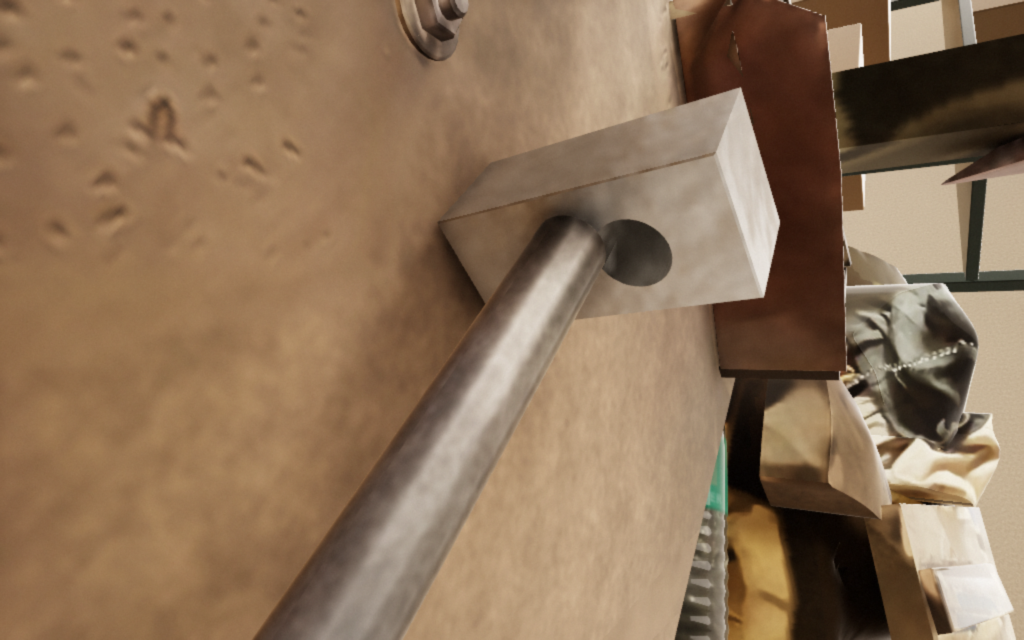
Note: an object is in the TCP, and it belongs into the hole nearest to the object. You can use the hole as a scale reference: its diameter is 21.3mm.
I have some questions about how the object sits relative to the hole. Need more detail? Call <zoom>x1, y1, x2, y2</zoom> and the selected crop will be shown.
<zoom>440, 120, 720, 400</zoom>
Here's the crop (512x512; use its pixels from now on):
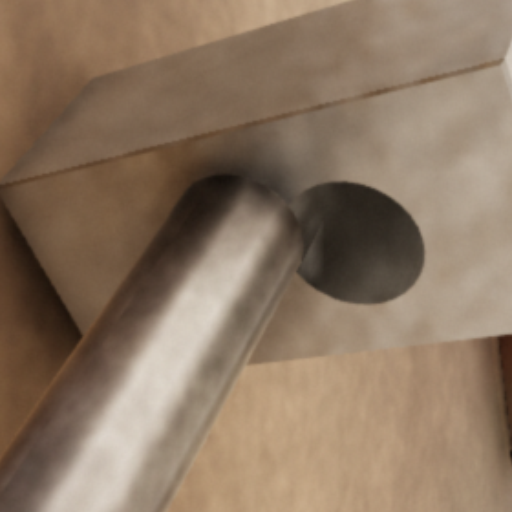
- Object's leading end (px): [240, 231]
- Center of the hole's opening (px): [351, 245]
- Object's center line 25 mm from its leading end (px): [175, 335]
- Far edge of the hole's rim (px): [323, 294]
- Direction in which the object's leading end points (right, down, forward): [0.40, -0.63, 0.67]
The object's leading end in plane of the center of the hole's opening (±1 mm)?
Yes
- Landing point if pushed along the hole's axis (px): [241, 228]
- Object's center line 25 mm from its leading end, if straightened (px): [178, 338]
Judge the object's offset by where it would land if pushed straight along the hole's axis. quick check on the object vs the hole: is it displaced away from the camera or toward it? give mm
away from the camera, 6.3 mm
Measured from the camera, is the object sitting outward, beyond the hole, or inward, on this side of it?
Outward
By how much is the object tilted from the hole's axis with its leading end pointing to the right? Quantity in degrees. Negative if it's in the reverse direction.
1
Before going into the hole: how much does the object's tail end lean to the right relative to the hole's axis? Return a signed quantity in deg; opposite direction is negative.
-1
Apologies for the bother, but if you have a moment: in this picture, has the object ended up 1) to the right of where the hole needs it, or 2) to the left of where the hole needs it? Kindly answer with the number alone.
2
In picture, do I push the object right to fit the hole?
Yes
